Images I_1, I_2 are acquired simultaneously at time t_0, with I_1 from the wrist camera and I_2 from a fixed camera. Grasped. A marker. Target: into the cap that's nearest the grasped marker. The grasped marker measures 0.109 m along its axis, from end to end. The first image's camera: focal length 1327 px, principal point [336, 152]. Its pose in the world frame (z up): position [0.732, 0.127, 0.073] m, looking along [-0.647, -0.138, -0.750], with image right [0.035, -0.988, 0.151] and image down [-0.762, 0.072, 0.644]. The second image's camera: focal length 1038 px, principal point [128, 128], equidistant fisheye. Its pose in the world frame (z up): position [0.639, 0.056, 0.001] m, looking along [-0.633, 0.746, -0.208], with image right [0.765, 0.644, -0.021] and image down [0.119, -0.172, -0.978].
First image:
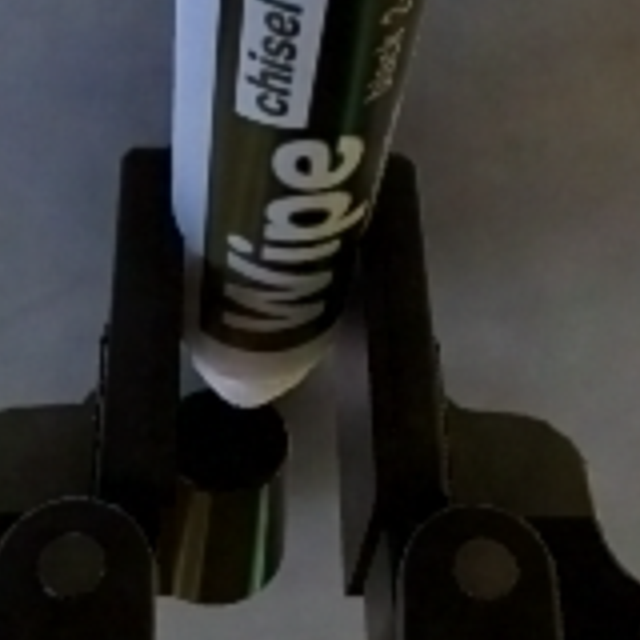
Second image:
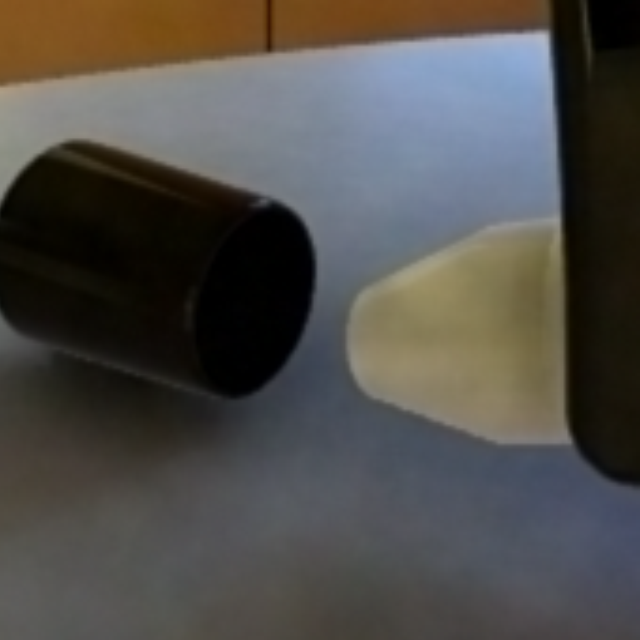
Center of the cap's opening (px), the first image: [224, 436]
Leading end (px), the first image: [247, 375]
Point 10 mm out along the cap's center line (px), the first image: [230, 384]
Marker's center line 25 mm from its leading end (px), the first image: [261, 275]
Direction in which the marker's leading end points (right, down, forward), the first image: [-0.11, 0.55, 0.83]
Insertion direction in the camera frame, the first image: [-0.13, 0.77, 0.63]
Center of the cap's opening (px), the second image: [257, 302]
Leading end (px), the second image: [377, 341]
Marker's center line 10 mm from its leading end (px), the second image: [505, 334]
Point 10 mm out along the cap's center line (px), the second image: [362, 334]
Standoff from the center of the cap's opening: 12.4 mm
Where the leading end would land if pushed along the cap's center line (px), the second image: [243, 300]
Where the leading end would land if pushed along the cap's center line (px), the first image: [239, 441]

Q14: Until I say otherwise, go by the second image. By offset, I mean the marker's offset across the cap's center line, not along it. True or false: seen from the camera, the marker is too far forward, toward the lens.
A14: True

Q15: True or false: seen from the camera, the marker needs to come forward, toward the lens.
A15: False

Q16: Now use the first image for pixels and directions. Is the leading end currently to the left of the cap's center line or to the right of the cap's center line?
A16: Right
